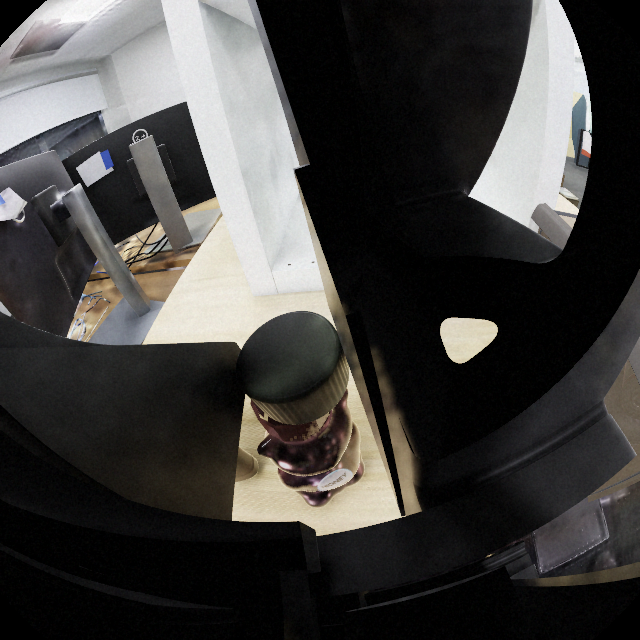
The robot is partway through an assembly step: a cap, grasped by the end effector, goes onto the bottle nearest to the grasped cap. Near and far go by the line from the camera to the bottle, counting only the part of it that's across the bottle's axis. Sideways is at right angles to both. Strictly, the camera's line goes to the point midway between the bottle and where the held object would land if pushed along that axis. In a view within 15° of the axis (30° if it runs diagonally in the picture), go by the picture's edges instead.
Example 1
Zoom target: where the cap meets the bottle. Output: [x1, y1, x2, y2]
[180, 260, 420, 500]
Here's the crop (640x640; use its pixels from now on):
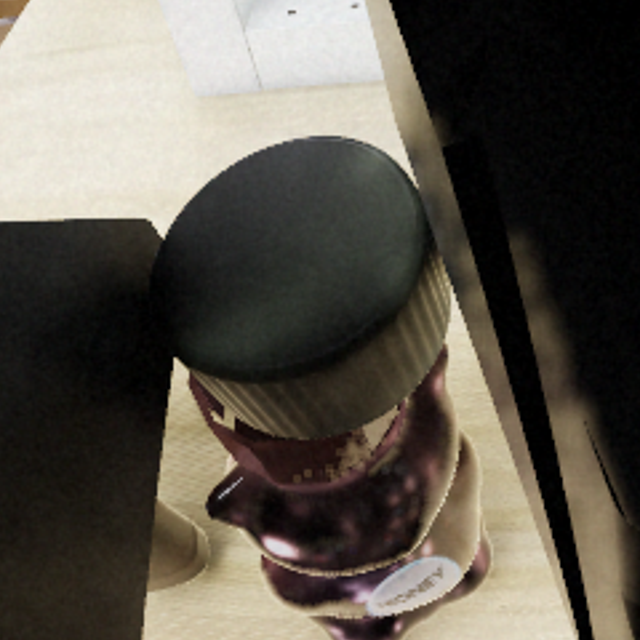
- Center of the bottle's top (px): [284, 356]
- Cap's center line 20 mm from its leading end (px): [274, 242]
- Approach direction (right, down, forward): [0.15, 0.69, 0.71]
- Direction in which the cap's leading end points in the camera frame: [0.25, 0.60, 0.76]
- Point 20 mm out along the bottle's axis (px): [251, 286]
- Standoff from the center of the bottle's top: 14.2 mm
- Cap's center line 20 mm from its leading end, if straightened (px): [290, 227]
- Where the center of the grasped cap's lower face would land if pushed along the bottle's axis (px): [340, 361]
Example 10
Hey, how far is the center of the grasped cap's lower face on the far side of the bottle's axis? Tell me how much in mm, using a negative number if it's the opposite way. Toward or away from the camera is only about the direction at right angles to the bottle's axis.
-5.0
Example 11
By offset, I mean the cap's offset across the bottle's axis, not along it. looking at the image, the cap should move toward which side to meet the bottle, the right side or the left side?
the left side
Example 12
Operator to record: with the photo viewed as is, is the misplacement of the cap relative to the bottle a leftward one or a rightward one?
Rightward
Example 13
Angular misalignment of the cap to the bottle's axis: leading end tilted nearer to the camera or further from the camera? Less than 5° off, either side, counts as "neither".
neither
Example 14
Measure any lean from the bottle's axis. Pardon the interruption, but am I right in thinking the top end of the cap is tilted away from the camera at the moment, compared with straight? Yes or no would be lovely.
No
